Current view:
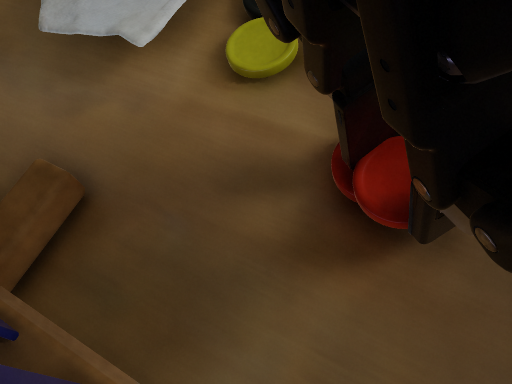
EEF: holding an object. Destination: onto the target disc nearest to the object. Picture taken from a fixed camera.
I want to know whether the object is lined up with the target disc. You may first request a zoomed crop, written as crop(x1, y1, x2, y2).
crop(262, 20, 512, 270)
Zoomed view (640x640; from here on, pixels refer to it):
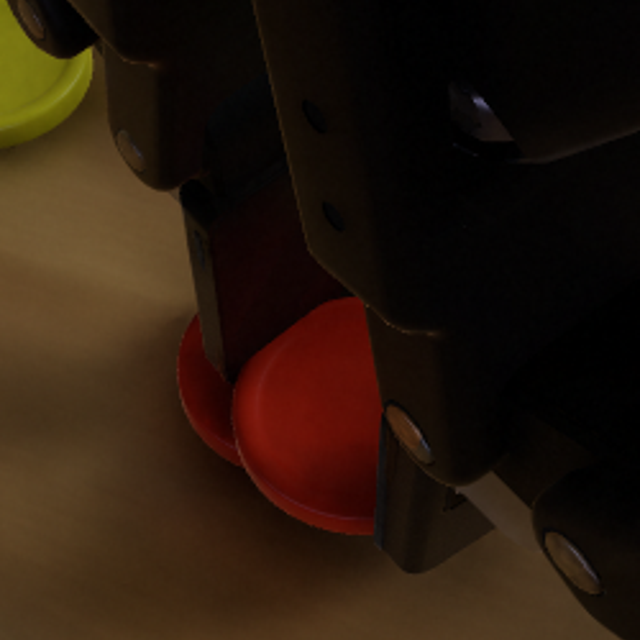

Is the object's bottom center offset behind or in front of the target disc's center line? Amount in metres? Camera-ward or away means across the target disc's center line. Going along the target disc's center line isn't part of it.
in front, 0.0114 m

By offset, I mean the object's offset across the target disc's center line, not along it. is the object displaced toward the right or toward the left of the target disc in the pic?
toward the right

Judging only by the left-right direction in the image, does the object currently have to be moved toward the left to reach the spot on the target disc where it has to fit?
Yes

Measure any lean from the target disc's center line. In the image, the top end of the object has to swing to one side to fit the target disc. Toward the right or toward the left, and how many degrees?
Toward the right, 2°

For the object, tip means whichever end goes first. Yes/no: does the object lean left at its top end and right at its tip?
yes
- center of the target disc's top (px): (293, 357)
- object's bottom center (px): (361, 422)
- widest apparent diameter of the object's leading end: 261 px
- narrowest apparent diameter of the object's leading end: 221 px
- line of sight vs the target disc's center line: 32 degrees
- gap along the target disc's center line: 0.0031 m
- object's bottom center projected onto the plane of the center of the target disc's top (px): (360, 433)
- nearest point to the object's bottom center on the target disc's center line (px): (293, 345)
